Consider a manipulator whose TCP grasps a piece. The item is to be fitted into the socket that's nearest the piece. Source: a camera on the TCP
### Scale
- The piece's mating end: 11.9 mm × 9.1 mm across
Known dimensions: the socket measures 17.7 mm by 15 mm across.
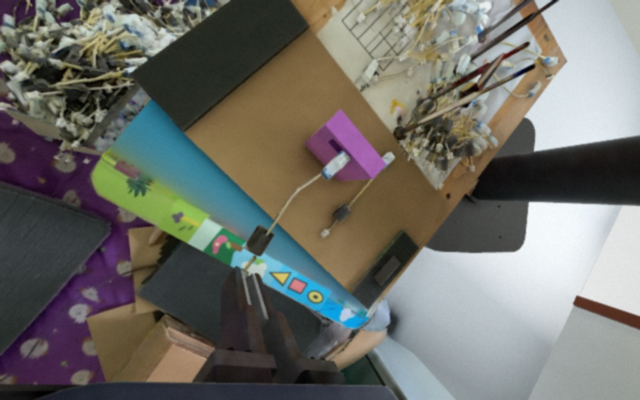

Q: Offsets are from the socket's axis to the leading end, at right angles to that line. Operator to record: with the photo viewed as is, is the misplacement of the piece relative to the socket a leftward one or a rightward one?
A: Rightward

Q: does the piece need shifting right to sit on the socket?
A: no

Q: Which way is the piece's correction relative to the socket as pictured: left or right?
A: Left
